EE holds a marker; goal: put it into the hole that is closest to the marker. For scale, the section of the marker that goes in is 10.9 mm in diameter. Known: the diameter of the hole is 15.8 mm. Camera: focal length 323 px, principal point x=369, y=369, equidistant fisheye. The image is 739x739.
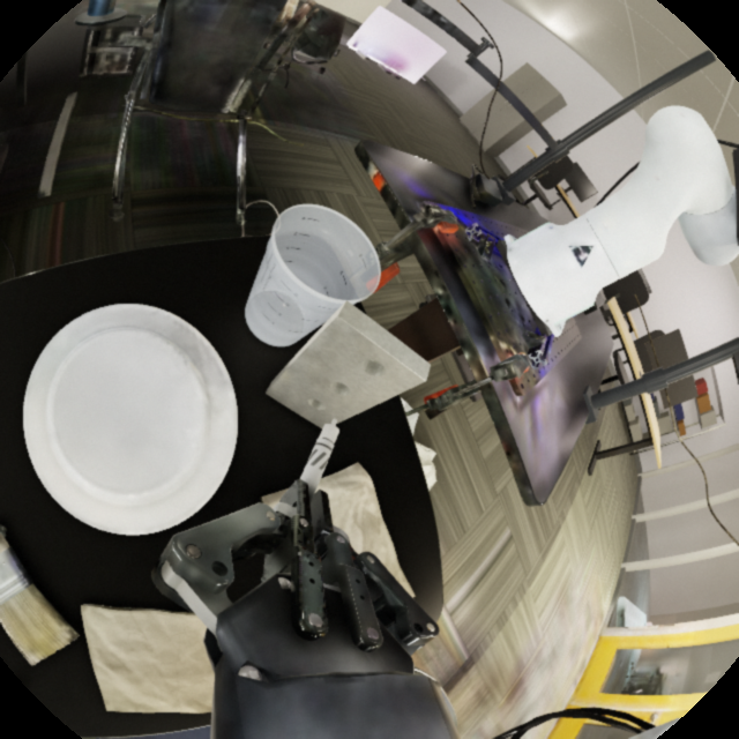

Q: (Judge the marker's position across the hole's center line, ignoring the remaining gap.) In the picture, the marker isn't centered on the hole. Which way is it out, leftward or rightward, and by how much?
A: Rightward, 5.5 mm
